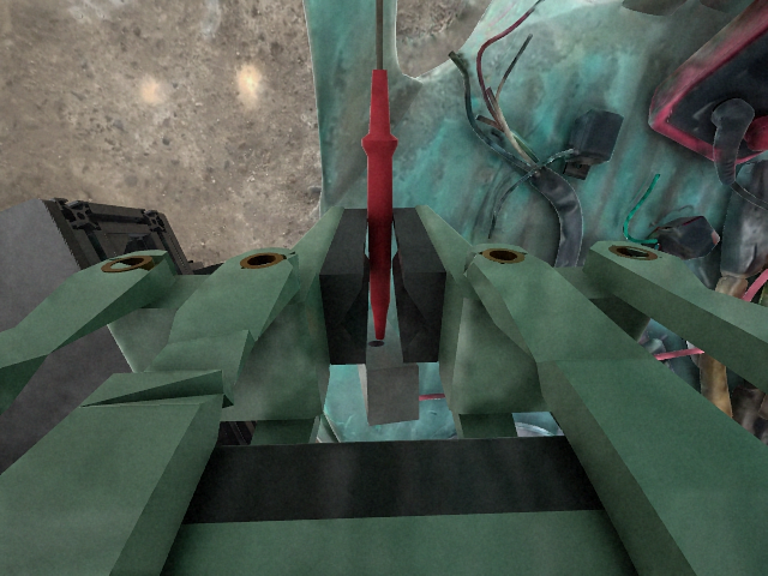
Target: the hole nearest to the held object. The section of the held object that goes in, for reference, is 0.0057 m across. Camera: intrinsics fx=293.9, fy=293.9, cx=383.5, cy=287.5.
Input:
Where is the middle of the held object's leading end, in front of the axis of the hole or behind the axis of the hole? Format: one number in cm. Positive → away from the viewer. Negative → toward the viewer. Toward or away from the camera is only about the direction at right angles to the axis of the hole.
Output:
-0.54
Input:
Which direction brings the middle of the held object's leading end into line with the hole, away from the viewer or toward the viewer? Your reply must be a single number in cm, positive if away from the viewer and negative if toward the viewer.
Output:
0.54
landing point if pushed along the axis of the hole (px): [380, 348]
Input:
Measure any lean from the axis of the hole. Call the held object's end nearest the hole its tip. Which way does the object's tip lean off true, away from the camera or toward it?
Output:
Away
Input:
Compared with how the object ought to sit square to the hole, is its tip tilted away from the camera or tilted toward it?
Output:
Away from the camera
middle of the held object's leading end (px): [380, 337]
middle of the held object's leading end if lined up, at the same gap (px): [375, 332]
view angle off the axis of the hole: 70°
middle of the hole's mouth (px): [376, 343]
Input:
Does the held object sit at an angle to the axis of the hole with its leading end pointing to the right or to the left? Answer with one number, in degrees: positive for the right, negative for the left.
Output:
-1
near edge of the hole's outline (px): [376, 346]
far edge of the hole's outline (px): [376, 340]
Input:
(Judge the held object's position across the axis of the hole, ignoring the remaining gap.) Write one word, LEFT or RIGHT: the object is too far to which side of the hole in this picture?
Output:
RIGHT
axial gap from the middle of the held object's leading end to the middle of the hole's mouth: 0.47 cm
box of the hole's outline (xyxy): [367, 340, 384, 346]
